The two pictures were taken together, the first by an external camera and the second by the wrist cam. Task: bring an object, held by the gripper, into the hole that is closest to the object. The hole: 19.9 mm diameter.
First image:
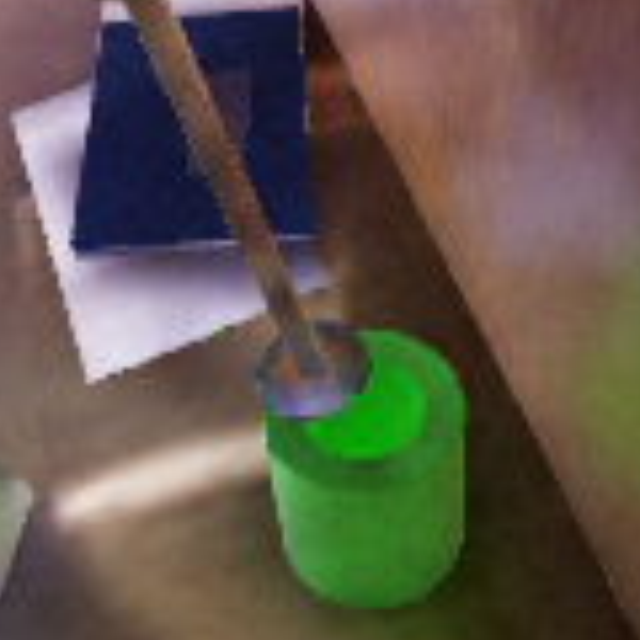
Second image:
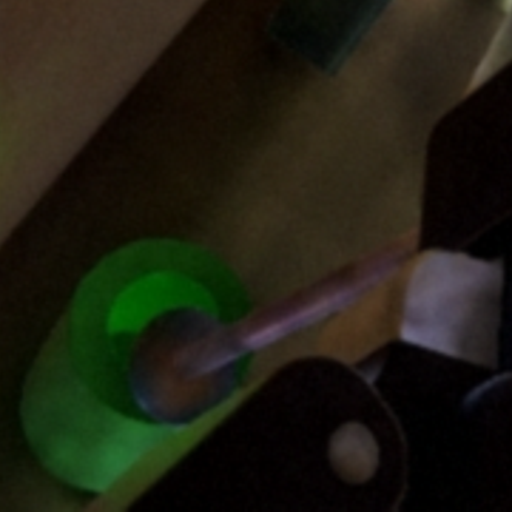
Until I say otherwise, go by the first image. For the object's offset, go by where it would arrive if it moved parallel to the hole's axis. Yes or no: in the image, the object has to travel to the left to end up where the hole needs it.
No
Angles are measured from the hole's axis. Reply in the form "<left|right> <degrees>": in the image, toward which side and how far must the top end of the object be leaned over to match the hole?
right 10.4
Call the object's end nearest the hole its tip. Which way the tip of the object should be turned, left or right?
It should be turned to the left.
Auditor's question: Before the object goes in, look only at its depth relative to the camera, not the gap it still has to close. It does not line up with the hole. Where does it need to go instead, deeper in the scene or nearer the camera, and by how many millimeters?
Nearer the camera, 4.5 mm
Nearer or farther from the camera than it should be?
farther
